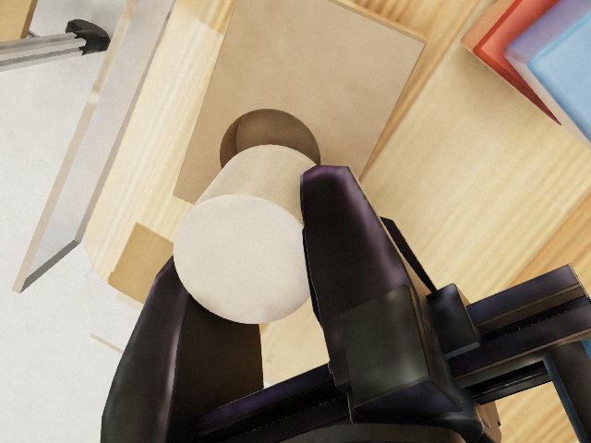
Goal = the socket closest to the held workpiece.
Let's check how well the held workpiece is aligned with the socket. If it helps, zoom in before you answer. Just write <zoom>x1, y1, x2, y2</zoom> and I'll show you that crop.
<zoom>100, 50, 340, 290</zoom>
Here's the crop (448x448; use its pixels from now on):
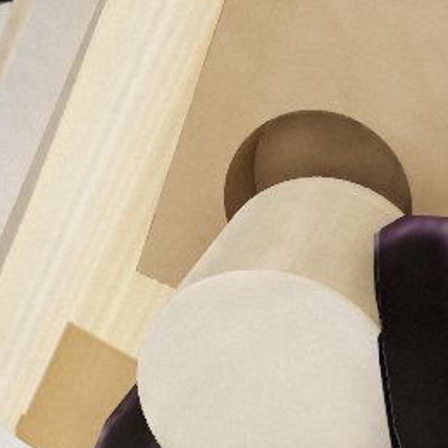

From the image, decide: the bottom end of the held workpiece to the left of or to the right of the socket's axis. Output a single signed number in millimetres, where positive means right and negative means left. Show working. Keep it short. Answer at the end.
Leading end at (324, 282), socket at (316, 205)
Gap along the axis ≈ 26.1 mm
Pushed straight in, it lands at (358, 222)
Its miss has a component of 42.1 px right
Scale that way ≈ 6.55 px/mm
Offset = 42.1 / 6.55 = 6.4 mm
Answer: 6.4

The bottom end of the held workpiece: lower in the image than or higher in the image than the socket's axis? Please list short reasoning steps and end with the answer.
Leading end at (324, 282), socket at (316, 205)
Gap along the axis ≈ 26.1 mm
Pushed straight in, it lands at (358, 222)
Its miss has a component of 14.2 px toward the bottom of the picture
Scale that way ≈ 6.4 px/mm
Offset = 14.2 / 6.4 = 2.2 mm
Answer: Lower

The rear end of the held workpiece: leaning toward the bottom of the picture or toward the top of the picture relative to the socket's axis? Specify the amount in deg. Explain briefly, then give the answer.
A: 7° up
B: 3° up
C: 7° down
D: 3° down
Leading end at (324, 282)
20 mm back along its center line: (290, 354)
If it were straight, that would be at (289, 346)
The difference has a component of 8.1 px toward the bottom of the picture
At about 8.33 px/mm, that's 8.1 / 8.33 = 1.0 mm
Its rear end leans asin(1.0 / 20) = 3° that way, so its leading end points toward the top of the picture
Answer: D
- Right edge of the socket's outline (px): (412, 210)
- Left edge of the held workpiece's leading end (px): (217, 276)
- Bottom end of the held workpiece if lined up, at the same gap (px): (275, 263)
